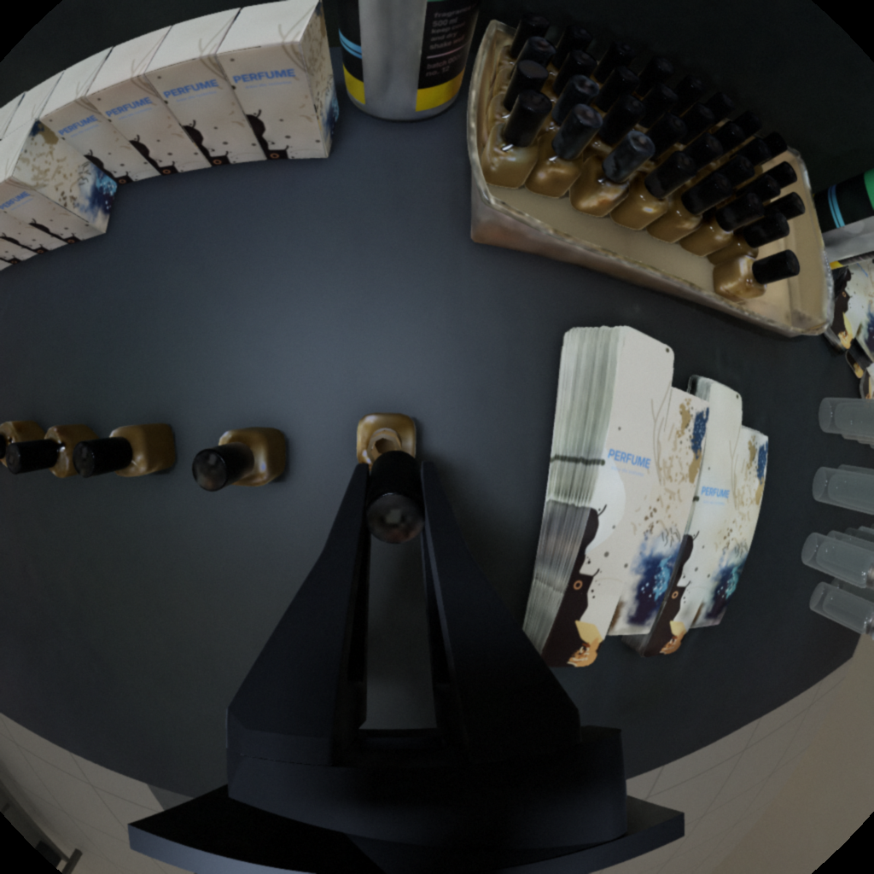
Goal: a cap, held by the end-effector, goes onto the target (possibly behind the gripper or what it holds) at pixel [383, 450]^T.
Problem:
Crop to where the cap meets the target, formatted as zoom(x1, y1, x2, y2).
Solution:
zoom(330, 420, 460, 550)
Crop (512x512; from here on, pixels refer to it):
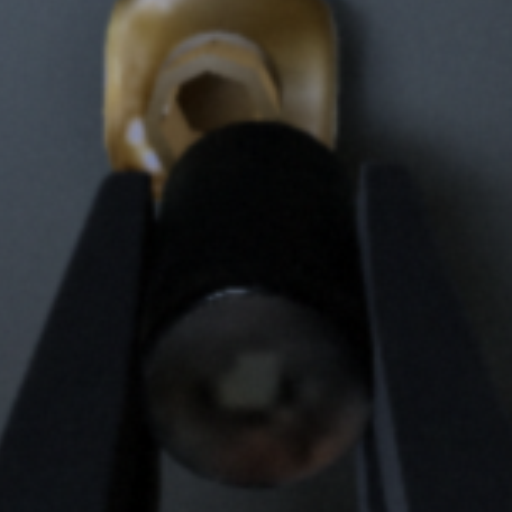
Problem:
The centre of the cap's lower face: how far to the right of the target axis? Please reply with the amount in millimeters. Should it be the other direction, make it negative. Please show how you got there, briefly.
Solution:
Leading end at (258, 208), target at (209, 122)
Gap along the axis ≈ 10.7 mm
Pushed straight on, it lands at (258, 188)
Its miss has a component of 48.1 px right
Scale that way ≈ 11.51 px/mm
Offset = 48.1 / 11.51 = 4.2 mm
=> 4.2
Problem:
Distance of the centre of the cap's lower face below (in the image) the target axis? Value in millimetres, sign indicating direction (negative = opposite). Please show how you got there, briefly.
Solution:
Leading end at (258, 208), target at (209, 122)
Gap along the axis ≈ 10.7 mm
Pushed straight on, it lands at (258, 188)
Its miss has a component of 66.5 px toward the bottom of the picture
Scale that way ≈ 11.44 px/mm
Offset = 66.5 / 11.44 = 5.8 mm
=> 5.8
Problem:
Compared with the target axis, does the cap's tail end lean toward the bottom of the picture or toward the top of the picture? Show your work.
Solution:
Leading end at (258, 208)
20 mm back along its center line: (257, 323)
If it were straight, that would be at (257, 254)
The difference has a component of 70.1 px toward the bottom of the picture
At about 14.33 px/mm, that's 70.1 / 14.33 = 4.9 mm
Its tail end leans asin(4.9 / 20) = 14° that way, so its leading end points toward the top of the picture
=> Down
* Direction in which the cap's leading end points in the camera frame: [-0.09, -0.31, 0.95]
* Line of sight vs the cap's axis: 23°
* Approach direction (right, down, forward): [-0.10, -0.07, 0.99]
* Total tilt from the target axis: 14°
